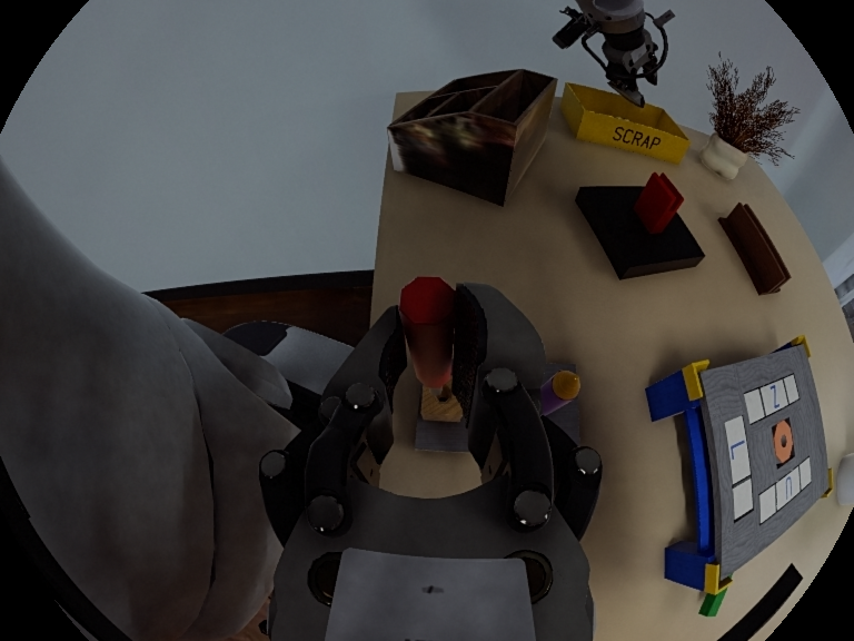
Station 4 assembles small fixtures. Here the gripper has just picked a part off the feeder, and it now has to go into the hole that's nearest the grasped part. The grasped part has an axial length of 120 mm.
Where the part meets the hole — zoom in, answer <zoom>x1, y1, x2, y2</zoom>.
<zoom>380, 320, 500, 440</zoom>
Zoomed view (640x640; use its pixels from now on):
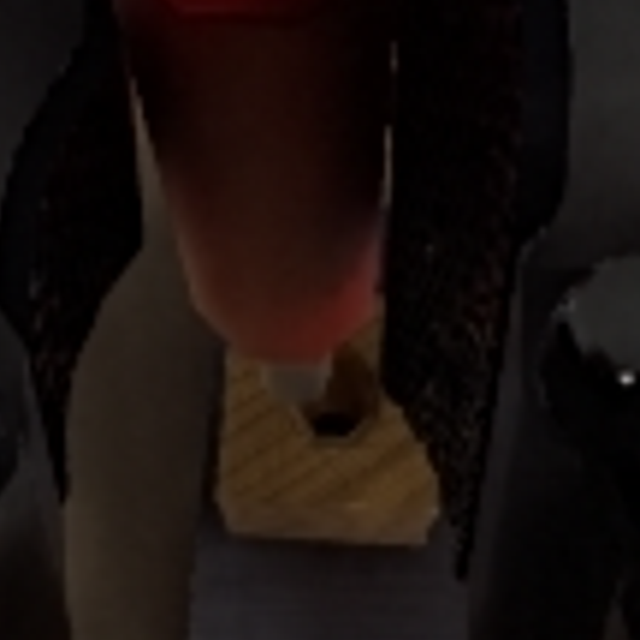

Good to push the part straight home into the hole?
No. Shift the part 5.0 mm right and 2.3 mm up in the image. Then guide it straight in.

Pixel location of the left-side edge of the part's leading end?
(260, 373)

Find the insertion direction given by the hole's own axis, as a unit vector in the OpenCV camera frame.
[0.04, 0.44, 0.90]

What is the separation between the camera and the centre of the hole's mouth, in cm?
23.7 cm

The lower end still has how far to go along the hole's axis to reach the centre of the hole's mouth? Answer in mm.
Unclear when looking along the axis: roughly 8 to 33 mm. A side view would help.

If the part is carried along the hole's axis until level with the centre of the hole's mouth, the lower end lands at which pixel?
(297, 413)

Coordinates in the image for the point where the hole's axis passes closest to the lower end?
(334, 354)

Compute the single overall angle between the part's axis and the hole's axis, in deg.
0
